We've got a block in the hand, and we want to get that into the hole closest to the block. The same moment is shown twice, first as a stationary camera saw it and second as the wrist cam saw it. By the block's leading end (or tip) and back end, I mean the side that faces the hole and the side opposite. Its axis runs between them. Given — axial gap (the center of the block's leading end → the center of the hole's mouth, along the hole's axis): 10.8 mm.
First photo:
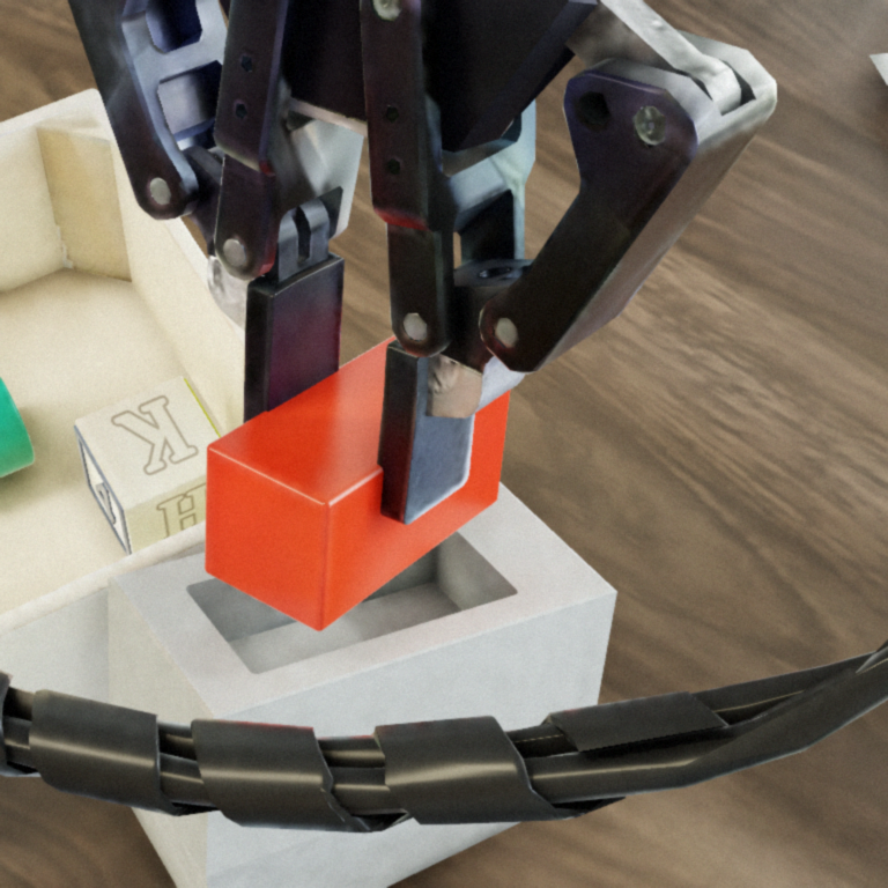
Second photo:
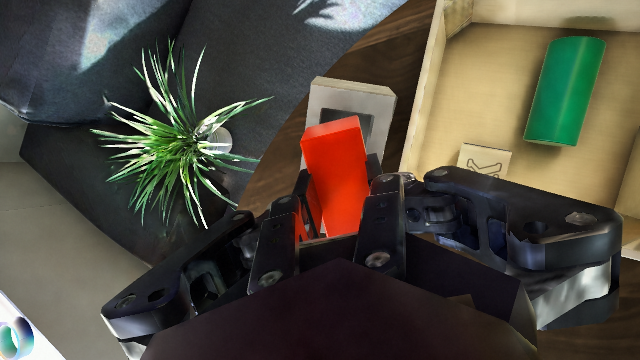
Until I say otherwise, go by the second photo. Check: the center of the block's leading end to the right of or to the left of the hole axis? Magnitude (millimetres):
3.0 mm right
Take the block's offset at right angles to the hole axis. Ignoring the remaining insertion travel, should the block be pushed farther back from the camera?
No.
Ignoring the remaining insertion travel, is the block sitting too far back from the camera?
Yes.
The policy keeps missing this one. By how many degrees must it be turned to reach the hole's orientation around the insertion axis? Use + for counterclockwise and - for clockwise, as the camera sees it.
-23°
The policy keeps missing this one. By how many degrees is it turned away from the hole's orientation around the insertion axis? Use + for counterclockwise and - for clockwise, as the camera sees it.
23°
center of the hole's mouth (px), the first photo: [353, 590]
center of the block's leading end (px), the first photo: [356, 536]
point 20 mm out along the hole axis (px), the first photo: [360, 509]
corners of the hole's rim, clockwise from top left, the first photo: [183, 586], [442, 515], [520, 593], [252, 675]
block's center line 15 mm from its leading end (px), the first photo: [361, 475]
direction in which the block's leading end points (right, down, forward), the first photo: [-0.09, 0.84, 0.54]
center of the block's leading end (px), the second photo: [344, 171]
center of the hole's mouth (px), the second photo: [339, 162]
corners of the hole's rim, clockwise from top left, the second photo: [321, 107], [375, 115], [355, 211], [307, 203]
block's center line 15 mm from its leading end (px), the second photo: [343, 181]
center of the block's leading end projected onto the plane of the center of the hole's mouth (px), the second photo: [344, 165]
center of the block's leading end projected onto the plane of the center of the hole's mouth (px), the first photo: [352, 579]
